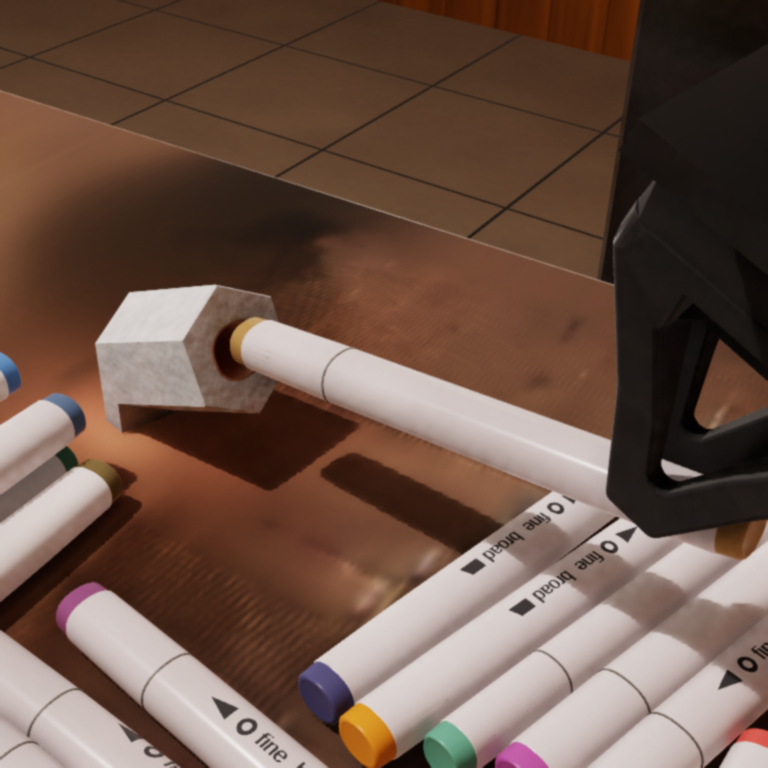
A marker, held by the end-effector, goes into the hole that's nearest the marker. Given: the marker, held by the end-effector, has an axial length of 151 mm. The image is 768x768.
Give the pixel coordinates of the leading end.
(246, 339)
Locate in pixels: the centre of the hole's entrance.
(239, 350)
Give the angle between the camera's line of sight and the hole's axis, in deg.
38
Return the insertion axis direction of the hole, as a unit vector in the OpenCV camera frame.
[-0.71, -0.01, 0.71]
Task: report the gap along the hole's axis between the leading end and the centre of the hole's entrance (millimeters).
5.9
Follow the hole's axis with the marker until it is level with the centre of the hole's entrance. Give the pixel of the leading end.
(233, 339)
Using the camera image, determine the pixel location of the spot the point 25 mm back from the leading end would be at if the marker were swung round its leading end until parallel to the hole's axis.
(304, 337)
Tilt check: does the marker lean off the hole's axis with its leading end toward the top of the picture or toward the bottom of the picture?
Up
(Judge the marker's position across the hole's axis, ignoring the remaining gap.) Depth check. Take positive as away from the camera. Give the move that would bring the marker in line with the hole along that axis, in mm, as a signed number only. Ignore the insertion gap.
+1.7
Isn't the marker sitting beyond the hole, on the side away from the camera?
No
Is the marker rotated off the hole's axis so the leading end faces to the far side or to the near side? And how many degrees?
8° to the near side
